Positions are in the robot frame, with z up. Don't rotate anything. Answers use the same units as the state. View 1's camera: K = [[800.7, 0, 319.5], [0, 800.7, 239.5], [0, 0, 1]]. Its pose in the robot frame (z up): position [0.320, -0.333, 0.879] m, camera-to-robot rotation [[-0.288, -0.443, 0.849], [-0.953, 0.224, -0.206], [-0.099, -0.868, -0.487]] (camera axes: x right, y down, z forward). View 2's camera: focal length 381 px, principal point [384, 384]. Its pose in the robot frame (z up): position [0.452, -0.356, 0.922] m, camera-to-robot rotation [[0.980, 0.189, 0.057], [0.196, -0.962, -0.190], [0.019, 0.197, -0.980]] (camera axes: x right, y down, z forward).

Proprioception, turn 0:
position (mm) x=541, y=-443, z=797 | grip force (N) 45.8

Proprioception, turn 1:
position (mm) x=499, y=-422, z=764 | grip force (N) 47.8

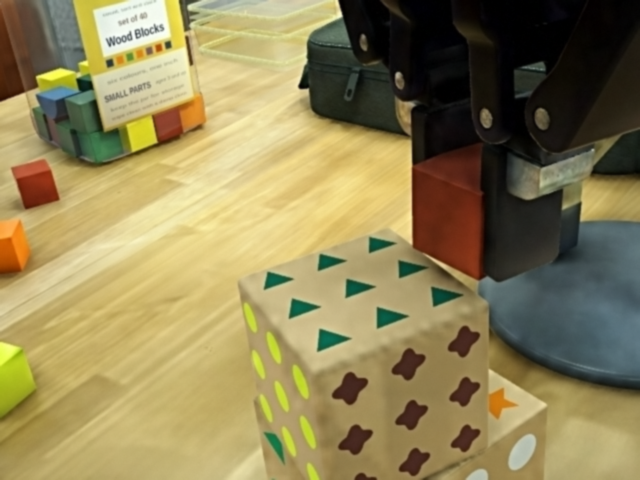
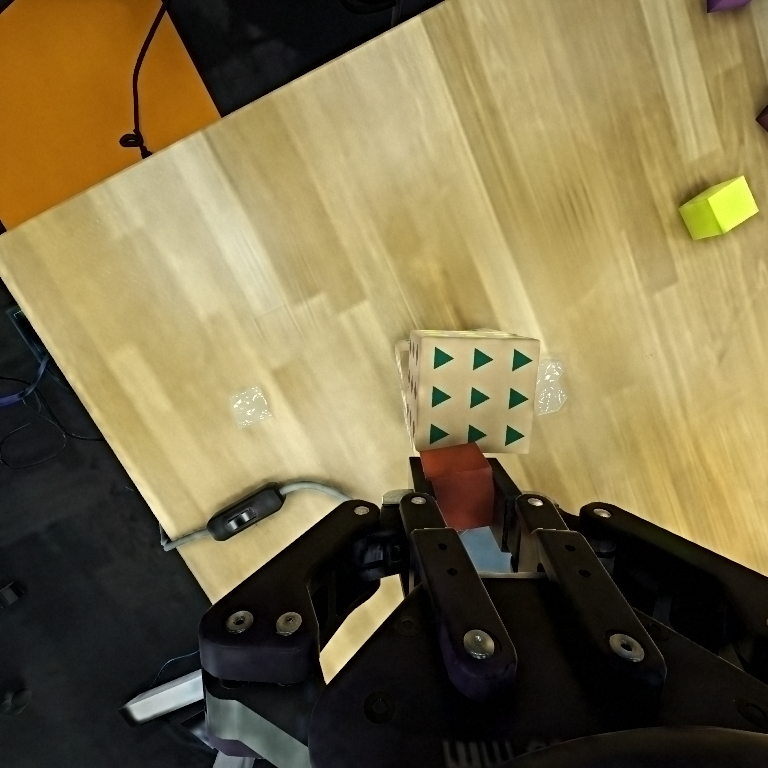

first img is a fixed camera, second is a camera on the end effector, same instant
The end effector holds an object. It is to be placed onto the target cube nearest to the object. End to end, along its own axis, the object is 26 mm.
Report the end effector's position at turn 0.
x=541, y=-443, z=797
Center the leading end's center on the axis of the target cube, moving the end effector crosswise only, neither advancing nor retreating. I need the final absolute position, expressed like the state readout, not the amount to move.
x=504, y=-388, z=764
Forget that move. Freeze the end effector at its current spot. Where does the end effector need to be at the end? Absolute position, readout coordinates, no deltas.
x=499, y=-422, z=764
